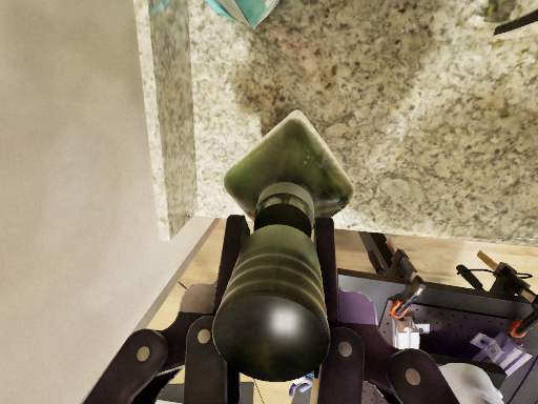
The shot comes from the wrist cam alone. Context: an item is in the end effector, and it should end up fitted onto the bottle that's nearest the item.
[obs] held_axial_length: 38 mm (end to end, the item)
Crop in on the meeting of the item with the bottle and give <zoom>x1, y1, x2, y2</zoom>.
<zoom>160, 160, 380, 380</zoom>
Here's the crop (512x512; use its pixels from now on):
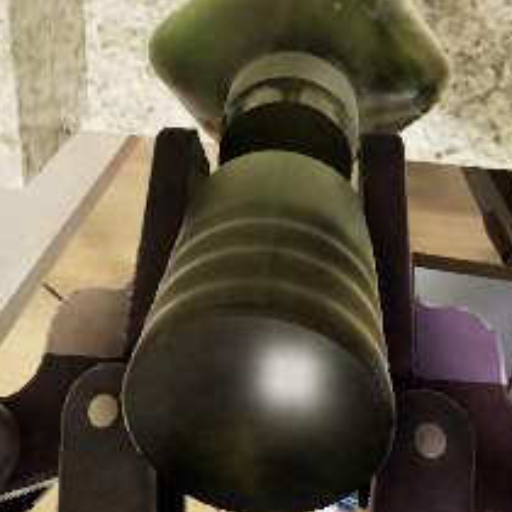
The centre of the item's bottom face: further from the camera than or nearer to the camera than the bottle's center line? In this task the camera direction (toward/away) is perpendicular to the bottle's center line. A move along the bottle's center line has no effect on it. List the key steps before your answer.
Leading end at (277, 234), bottle at (284, 164)
Gap along the axis ≈ 22.2 mm
Pushed straight on, it lands at (284, 172)
Its miss has a component of 7.8 px further from the camera
Scale that way ≈ 4.47 px/mm
Offset = 7.8 / 4.47 = 1.7 mm
So: Further
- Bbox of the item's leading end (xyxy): [187, 150, 369, 309]
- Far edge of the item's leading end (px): (267, 308)
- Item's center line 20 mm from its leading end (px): (267, 314)
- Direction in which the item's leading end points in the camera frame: [0.10, -0.34, 0.94]
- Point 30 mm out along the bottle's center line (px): (273, 252)
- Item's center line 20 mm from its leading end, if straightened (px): (266, 315)
